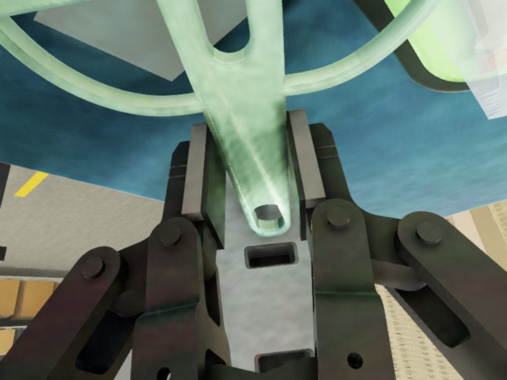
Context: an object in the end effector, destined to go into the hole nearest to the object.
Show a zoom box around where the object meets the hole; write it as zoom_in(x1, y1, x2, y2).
zoom_in(190, 110, 380, 300)
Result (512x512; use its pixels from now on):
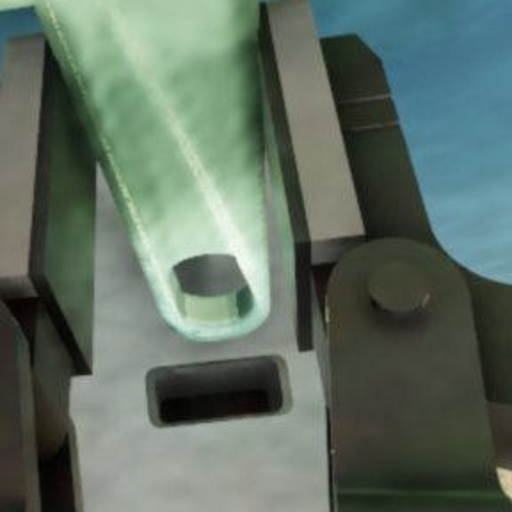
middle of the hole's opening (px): (218, 390)
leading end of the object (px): (218, 326)
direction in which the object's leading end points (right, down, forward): [0.13, 0.60, 0.79]

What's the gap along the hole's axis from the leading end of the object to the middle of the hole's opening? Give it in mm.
Hard to tell from nearly end-on: about 0 to 11 mm. A look from the side would settle it.
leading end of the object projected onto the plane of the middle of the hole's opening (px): (217, 331)

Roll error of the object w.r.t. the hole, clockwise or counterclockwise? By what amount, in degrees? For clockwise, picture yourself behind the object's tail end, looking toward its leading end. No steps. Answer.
clockwise, 2°

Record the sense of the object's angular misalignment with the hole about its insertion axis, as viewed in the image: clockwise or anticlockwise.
clockwise

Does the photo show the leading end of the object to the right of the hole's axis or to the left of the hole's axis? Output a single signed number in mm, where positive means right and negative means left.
-1.1

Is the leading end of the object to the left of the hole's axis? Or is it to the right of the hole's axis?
left

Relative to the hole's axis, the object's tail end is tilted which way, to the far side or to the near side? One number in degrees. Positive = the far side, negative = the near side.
12

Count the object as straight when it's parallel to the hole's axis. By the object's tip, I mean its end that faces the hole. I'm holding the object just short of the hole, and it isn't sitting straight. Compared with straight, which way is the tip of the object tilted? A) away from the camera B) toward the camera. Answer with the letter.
B

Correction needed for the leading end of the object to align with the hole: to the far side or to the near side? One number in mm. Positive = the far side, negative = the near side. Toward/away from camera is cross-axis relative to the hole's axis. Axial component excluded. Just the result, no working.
-10.8

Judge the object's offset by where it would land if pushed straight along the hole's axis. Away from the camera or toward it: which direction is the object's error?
Away from the camera.

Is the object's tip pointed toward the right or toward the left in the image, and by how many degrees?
Toward the right, 7°

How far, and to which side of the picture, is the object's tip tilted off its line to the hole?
7° to the right
